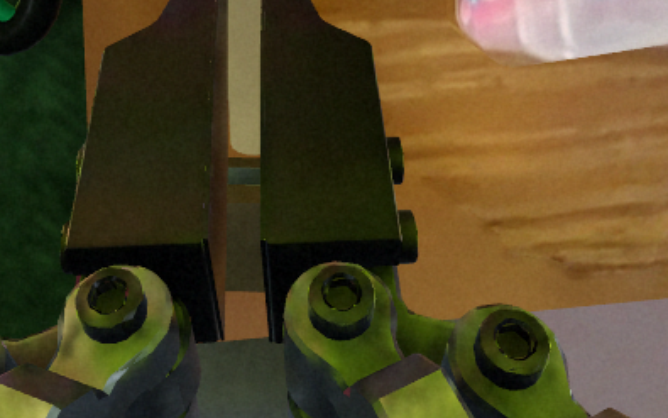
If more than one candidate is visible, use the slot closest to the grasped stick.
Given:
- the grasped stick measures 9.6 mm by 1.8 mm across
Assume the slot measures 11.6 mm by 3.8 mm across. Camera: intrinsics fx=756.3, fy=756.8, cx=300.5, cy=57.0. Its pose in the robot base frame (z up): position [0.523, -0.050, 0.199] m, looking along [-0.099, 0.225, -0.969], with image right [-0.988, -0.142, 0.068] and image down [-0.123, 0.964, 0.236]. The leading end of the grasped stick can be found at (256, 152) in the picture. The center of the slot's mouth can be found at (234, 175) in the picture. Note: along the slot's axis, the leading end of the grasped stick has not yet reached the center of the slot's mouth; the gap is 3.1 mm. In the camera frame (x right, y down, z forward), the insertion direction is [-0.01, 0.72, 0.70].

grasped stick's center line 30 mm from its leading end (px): (249, 26)
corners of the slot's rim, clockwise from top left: (205, 167), (265, 168), (263, 184), (203, 183)
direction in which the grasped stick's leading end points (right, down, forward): [0.00, 0.78, 0.63]

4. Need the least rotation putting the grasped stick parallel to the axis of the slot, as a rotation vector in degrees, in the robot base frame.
[-5, -1, 0]

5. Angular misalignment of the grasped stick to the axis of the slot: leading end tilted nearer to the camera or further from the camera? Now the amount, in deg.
nearer, 5°

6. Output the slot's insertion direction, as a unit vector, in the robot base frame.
[-0.15, 0.85, -0.51]

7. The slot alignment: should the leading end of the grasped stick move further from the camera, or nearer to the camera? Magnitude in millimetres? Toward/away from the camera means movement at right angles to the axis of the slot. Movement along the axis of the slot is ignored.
nearer, 2.8 mm

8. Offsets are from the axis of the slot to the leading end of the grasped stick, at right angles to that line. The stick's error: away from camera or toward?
Away from the camera.

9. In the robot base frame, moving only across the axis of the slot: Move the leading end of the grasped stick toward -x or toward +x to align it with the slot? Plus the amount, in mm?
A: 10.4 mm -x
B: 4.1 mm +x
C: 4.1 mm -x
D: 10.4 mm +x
B

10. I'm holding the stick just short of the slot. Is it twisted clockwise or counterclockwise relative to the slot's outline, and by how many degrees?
Counterclockwise, 9 degrees.

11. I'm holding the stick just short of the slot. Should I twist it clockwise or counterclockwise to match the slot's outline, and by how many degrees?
Clockwise, 9 degrees.
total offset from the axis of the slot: 5.3 mm
